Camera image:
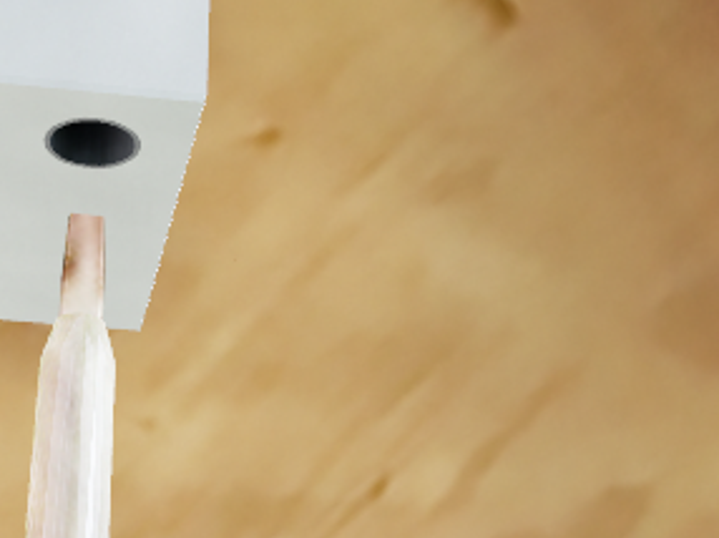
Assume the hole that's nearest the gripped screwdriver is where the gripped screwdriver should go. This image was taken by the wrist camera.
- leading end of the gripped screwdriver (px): (86, 216)

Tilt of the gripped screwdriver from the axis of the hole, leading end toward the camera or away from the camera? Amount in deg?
0°

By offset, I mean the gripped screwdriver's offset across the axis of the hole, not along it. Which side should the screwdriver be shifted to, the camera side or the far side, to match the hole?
The far side, 5.5 mm.

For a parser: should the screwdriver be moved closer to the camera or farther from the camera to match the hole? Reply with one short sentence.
It should be moved farther from the camera.
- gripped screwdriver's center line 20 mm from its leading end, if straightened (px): (75, 474)
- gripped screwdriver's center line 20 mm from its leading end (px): (70, 474)
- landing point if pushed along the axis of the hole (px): (91, 106)
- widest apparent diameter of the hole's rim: 86 px
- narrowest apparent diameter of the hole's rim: 44 px
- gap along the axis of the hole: 9.0 mm
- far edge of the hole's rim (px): (91, 165)
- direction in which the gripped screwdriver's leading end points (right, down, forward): [0.04, -0.97, 0.24]
